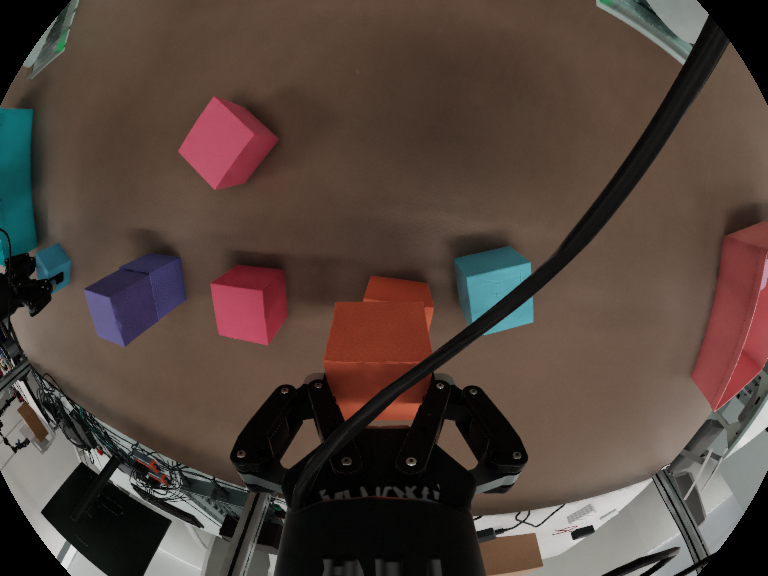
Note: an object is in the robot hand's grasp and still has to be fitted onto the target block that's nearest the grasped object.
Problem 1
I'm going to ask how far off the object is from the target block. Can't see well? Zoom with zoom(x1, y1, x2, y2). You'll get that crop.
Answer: zoom(290, 200, 540, 450)
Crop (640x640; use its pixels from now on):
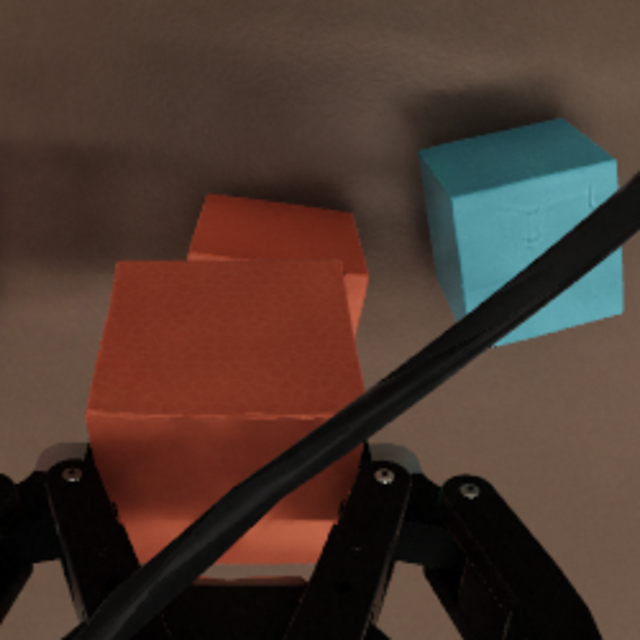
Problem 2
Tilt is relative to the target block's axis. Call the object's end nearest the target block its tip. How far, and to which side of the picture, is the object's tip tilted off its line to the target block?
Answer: 4° to the left
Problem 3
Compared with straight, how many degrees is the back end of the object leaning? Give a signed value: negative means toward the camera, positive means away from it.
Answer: +10°
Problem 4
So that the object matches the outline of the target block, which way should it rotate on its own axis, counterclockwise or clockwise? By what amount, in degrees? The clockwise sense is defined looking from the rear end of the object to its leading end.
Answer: Clockwise, 6 degrees
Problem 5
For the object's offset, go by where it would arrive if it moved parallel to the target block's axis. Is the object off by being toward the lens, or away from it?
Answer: Toward the lens, 21.5 mm.
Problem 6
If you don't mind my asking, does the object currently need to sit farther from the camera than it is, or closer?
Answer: farther
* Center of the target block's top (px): (267, 346)
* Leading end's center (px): (229, 340)
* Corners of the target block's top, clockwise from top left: (188, 252), (370, 275), (336, 427), (174, 408)
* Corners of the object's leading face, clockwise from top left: (115, 257), (343, 256), (327, 408), (133, 409)
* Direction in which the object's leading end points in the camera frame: [-0.01, -0.54, 0.84]
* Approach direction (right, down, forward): [0.05, -0.39, 0.92]
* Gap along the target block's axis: 32.8 mm
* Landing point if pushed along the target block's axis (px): (235, 288)
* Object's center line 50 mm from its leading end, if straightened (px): (216, 450)
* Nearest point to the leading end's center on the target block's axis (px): (265, 402)
